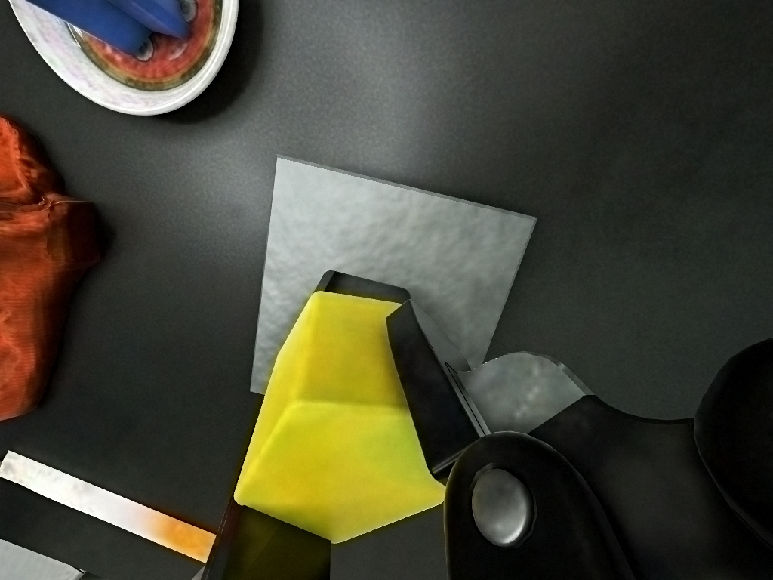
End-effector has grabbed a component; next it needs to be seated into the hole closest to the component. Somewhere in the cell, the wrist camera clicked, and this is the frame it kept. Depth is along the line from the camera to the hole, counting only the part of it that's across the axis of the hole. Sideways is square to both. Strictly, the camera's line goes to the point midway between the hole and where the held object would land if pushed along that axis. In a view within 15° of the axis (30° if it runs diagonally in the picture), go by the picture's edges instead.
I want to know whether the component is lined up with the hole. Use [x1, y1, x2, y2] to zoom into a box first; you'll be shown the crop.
[160, 190, 500, 530]
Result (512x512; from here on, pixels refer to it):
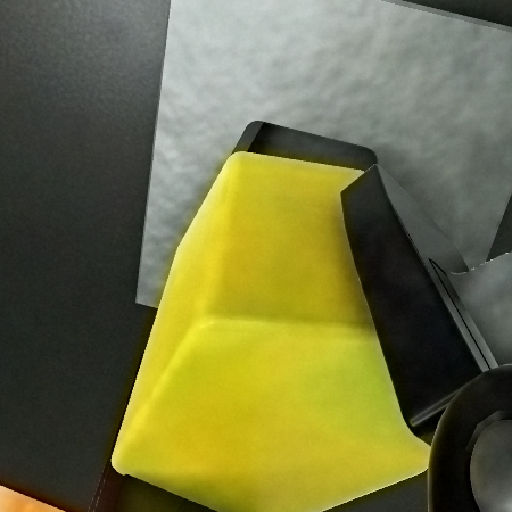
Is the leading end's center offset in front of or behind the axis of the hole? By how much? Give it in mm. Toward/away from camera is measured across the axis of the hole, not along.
in front, 0.4 mm
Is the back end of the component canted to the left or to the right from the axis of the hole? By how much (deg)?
right, 15.3°
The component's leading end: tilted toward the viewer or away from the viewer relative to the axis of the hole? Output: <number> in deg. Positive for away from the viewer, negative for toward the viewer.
-3.2
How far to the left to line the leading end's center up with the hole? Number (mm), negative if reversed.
+0.1
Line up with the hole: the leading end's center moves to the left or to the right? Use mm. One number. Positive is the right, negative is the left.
-0.1
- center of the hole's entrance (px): (295, 213)
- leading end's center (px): (285, 237)
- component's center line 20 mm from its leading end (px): (288, 313)
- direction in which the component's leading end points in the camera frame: [-0.13, -0.43, 0.89]
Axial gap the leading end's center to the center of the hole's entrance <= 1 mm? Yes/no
no
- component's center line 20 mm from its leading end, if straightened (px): (258, 297)
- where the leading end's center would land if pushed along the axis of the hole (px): (297, 212)
